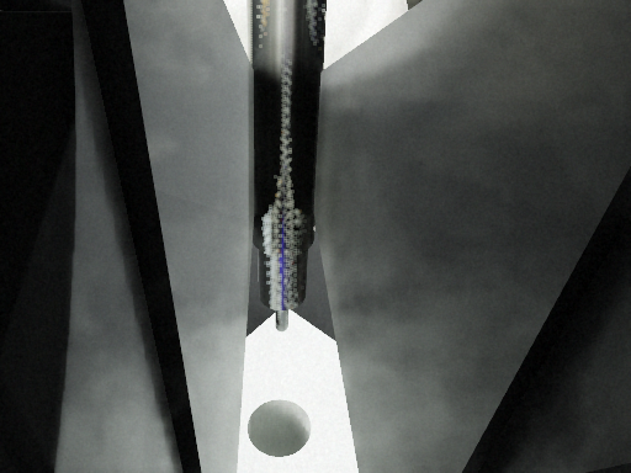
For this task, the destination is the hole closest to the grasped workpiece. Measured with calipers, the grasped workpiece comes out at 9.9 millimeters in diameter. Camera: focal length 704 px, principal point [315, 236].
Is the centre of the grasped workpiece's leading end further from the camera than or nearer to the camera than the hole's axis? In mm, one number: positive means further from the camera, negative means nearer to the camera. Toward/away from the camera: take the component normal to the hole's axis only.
5.3
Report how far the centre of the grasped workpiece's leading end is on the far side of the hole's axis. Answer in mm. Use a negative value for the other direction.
5.3
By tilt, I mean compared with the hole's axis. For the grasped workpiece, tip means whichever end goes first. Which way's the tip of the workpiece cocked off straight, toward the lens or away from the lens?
Toward
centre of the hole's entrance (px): [279, 427]
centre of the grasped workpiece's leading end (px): [281, 329]
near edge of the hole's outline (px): [278, 457]
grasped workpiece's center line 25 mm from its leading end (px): [283, 221]
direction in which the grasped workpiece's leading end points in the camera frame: [-0.05, 0.75, 0.66]
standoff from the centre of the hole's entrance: 24.2 mm
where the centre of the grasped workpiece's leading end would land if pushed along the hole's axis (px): [279, 403]
